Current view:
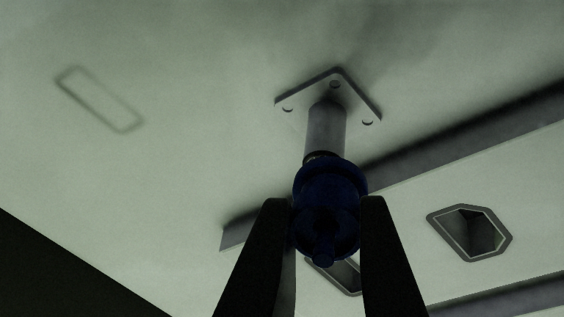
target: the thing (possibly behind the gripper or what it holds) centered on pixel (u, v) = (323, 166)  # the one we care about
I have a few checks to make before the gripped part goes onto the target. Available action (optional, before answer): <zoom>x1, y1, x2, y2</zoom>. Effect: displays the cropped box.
<zoom>230, 77, 470, 317</zoom>
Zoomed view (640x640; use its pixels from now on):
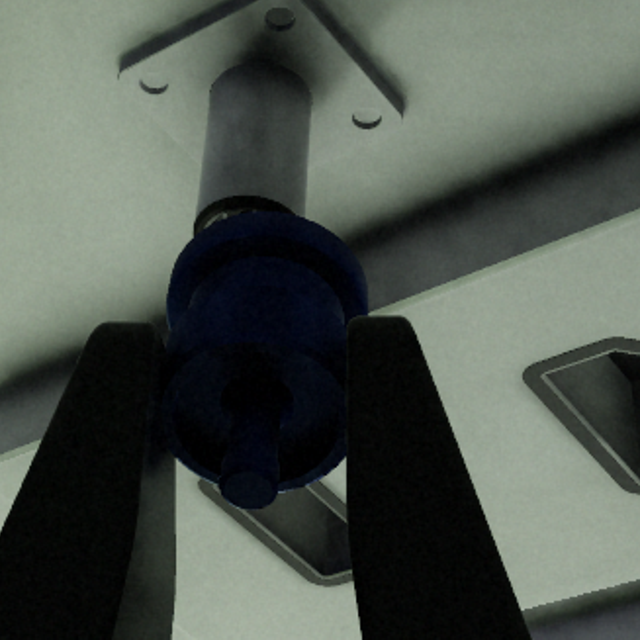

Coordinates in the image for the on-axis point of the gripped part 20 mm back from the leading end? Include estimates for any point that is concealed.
(250, 471)

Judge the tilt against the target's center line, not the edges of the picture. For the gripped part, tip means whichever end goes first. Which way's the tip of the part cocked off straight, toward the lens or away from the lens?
Away

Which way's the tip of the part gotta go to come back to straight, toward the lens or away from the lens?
Toward

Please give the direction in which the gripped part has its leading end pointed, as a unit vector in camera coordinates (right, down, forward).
[0.12, -0.52, 0.85]

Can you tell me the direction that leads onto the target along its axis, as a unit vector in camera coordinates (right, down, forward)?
[0.11, -0.73, 0.68]

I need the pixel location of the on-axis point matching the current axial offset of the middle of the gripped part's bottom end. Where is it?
(243, 292)

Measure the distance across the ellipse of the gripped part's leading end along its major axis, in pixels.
199 px

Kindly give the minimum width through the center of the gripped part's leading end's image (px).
164 px

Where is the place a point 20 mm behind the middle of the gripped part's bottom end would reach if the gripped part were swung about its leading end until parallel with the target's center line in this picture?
(251, 528)

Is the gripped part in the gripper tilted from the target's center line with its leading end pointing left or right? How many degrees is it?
right, 1 degree

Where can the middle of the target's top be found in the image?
(248, 239)

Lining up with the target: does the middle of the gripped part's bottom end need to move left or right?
left

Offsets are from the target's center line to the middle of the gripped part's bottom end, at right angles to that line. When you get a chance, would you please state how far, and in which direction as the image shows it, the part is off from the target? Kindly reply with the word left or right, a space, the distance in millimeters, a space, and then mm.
right 1.8 mm

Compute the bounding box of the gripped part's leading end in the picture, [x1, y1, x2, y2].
[170, 208, 368, 372]

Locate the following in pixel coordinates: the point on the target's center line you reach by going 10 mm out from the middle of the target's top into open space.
(239, 343)

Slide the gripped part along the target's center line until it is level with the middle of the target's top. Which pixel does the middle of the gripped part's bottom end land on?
(272, 239)

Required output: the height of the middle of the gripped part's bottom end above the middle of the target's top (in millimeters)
5.2 mm

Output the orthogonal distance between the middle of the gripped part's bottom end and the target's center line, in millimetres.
1.8 mm
